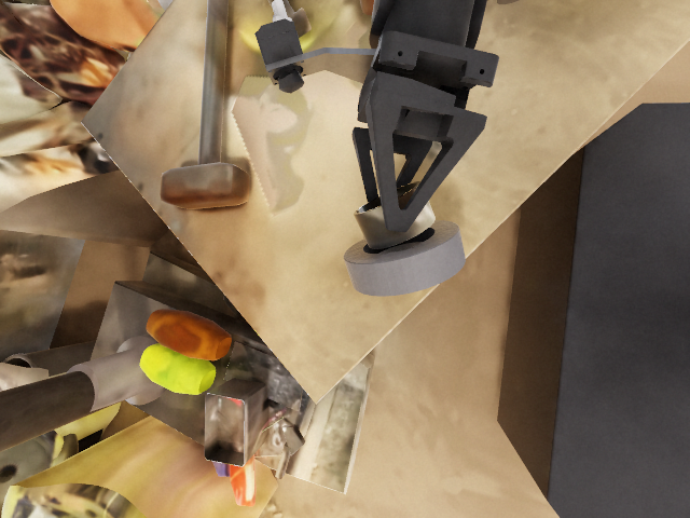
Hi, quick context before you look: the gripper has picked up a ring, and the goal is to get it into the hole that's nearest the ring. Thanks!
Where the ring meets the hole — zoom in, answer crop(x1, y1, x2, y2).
crop(350, 180, 520, 350)
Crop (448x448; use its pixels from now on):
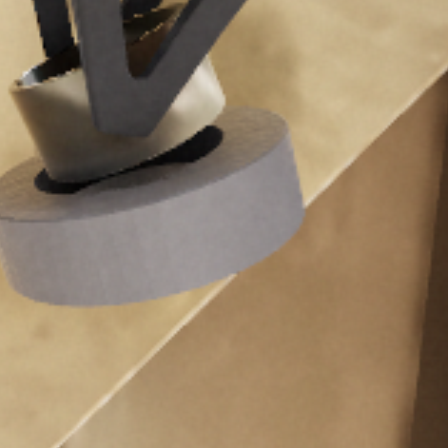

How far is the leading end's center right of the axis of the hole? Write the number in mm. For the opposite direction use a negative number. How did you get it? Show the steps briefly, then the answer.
Leading end at (133, 136), hole at (125, 156)
Gap along the axis ≈ 5.4 mm
Pushed straight in, it lands at (138, 153)
Its miss has a component of 12.7 px right
Scale that way ≈ 3.39 px/mm
Offset = 12.7 / 3.39 = 3.7 mm
Answer: 3.7

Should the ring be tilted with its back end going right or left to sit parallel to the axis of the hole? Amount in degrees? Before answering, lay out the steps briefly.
Leading end at (133, 136)
10 mm back along its center line: (120, 107)
If it were straight, that would be at (125, 105)
The difference has a component of 5.2 px left
At about 3.47 px/mm, that's 5.2 / 3.47 = 1.5 mm
Its back end leans asin(1.5 / 10) = 9° that way, so its leading end points right
Answer: right, 9 deg

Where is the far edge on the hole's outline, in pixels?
(120, 134)

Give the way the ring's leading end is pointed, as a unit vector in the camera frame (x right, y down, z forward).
[0.44, 0.86, 0.26]

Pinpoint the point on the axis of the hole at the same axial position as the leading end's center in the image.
(121, 139)
